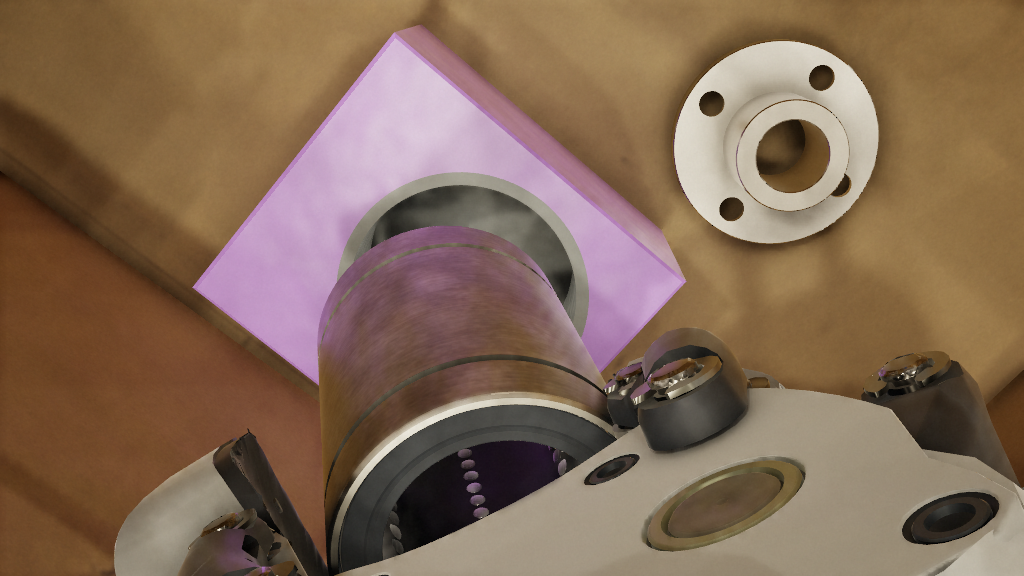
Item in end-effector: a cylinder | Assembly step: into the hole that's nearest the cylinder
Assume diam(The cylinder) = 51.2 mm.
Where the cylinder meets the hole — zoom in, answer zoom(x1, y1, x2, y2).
zoom(140, 0, 690, 550)
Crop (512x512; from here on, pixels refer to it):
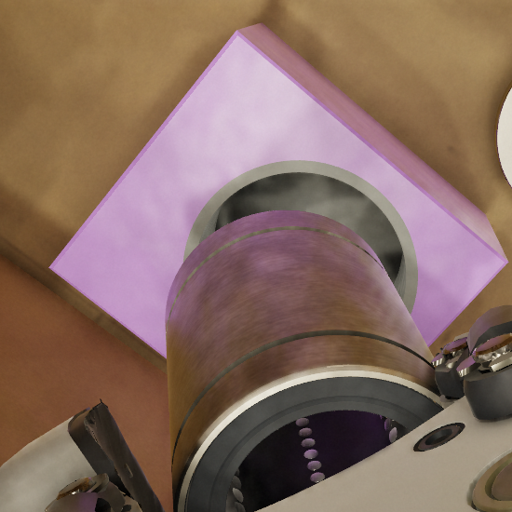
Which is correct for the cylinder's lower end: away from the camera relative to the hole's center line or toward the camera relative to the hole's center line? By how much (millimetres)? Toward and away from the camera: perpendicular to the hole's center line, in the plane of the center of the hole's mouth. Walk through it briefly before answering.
Leading end at (280, 315), hole at (300, 277)
Gap along the axis ≈ 29.5 mm
Pushed straight in, it lands at (291, 278)
Its miss has a component of 4.0 px away from the camera
Scale that way ≈ 3.77 px/mm
Offset = 4.0 / 3.77 = 1.1 mm
Final answer: 1.1 mm away
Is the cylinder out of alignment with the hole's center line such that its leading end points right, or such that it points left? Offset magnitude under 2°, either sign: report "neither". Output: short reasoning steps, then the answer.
Leading end at (280, 315)
50 mm back along its center line: (315, 438)
If it were straight, that would be at (254, 406)
The difference has a component of 68.0 px right
At about 5.62 px/mm, that's 68.0 / 5.62 = 12.1 mm
Its back end leans asin(12.1 / 50) = 14° that way, so its leading end points left
Final answer: Left
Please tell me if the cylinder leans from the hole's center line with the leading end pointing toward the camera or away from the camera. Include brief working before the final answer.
Leading end at (280, 315)
50 mm back along its center line: (315, 438)
If it were straight, that would be at (254, 406)
The difference has a component of 18.6 px away from the camera
At about 5.16 px/mm, that's 18.6 / 5.16 = 3.6 mm
Its back end leans asin(3.6 / 50) = 4° that way, so its leading end points toward the camera
Final answer: Toward
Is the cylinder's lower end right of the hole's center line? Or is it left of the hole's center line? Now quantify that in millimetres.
2.0 mm left
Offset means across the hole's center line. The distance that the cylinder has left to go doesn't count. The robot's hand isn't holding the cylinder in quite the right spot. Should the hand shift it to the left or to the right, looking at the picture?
It should shift it to the right.
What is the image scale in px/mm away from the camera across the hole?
3.8
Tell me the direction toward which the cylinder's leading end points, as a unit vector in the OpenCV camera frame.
[-0.19, -0.40, 0.90]
